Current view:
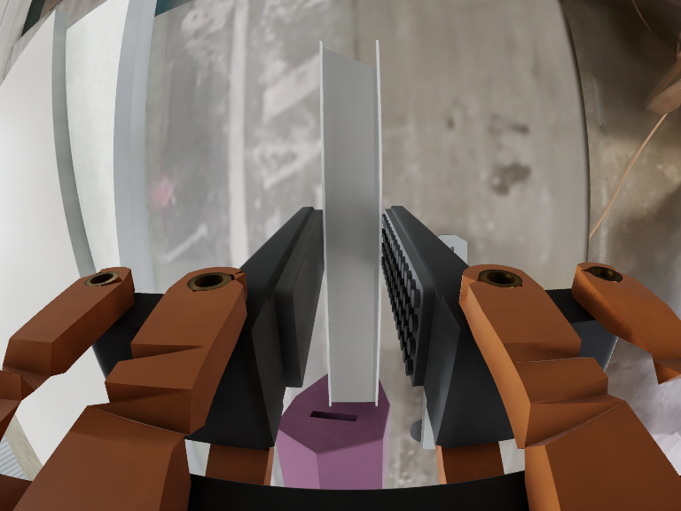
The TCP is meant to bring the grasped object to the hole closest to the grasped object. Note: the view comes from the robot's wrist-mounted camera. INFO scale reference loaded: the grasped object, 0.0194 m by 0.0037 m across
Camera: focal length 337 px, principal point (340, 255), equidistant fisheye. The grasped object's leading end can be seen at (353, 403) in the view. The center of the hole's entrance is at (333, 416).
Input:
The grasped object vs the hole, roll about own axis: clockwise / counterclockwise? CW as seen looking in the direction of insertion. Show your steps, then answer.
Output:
Across its leading end, its midline runs from (329, 403) to (377, 403)
Matched to the hole, that would run from (330, 400) to (377, 406)
So it's rolled about 12° counterclockwise
Answer: counterclockwise
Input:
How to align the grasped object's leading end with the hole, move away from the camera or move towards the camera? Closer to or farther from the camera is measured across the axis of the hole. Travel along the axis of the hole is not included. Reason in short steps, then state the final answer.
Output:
Leading end at (353, 403), hole at (333, 416)
Gap along the axis ≈ 10.1 mm
Pushed straight in, it lands at (354, 423)
Its miss has a component of 8.1 px towards the camera
Scale that way ≈ 1.3 px/mm
Offset = 8.1 / 1.3 = 6.2 mm
Answer: away
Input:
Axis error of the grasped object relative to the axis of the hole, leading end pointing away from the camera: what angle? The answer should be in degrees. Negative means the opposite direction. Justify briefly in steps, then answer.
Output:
If it were straight, the grasped object would be seen about 58° from end-on
It's seen about 52° from end-on
Its back end leans 58 - 52 = 6° towards the camera, so its leading end points away from the camera
Answer: 6
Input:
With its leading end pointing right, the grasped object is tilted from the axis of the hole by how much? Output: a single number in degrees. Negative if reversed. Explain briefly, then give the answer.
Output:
Leading end at (353, 403)
50 mm back along its center line: (353, 288)
If it were straight, that would be at (348, 284)
The difference has a component of 4.0 px right
At about 2.82 px/mm, that's 4.0 / 2.82 = 1.4 mm
Its back end leans asin(1.4 / 50) = 2° that way, so its leading end points left
Answer: -2
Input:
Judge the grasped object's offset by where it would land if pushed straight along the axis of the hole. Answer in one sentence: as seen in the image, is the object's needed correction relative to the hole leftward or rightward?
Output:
Its needed correction is leftward.
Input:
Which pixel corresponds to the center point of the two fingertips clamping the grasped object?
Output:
(352, 239)
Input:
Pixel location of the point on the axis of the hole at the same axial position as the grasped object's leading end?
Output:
(332, 397)
